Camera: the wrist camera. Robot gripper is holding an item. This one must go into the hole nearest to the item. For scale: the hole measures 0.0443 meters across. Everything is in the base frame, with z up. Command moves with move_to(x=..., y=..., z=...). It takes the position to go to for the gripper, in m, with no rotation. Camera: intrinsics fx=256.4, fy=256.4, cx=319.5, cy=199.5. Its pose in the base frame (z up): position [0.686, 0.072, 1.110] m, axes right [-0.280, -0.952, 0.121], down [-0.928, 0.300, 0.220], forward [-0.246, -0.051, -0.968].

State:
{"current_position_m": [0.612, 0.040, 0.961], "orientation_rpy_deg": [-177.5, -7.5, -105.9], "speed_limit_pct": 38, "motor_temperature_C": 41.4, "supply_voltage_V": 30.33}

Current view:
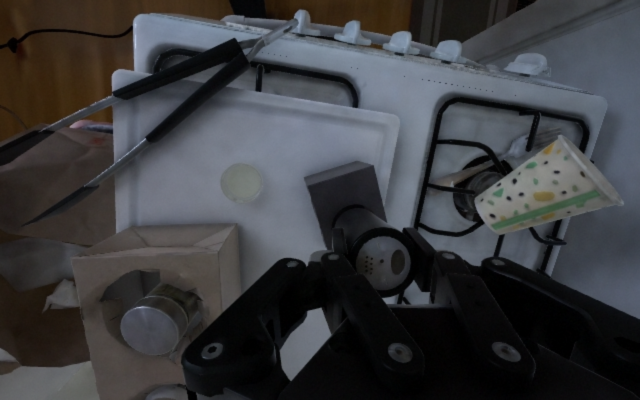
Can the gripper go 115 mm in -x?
move_to(x=0.497, y=0.040, z=0.961)
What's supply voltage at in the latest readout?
30.33 V
